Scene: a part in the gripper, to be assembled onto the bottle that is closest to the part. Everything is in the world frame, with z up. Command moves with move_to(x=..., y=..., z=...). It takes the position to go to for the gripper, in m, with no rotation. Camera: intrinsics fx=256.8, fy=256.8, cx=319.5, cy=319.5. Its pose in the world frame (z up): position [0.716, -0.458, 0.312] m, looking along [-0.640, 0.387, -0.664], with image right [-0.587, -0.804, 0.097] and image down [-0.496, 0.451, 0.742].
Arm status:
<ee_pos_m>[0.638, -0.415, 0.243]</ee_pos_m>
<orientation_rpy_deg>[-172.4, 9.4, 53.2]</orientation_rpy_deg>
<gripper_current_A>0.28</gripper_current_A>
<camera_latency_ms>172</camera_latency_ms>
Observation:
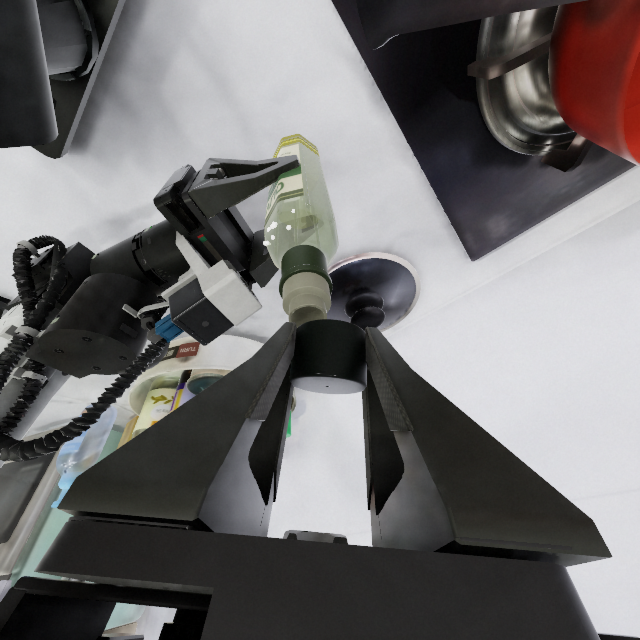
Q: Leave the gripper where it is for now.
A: move_to(x=0.638, y=-0.415, z=0.243)
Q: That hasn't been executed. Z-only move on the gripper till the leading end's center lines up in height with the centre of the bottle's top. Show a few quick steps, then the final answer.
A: Now at [0.638, -0.415, 0.243]
Move by [0.000, 0.000, -0.015]
x: 0.638 + 0.000 = 0.638
y: -0.415 + 0.000 = -0.415
z: 0.243 - 0.015 = 0.228
So: move_to(x=0.638, y=-0.415, z=0.228)
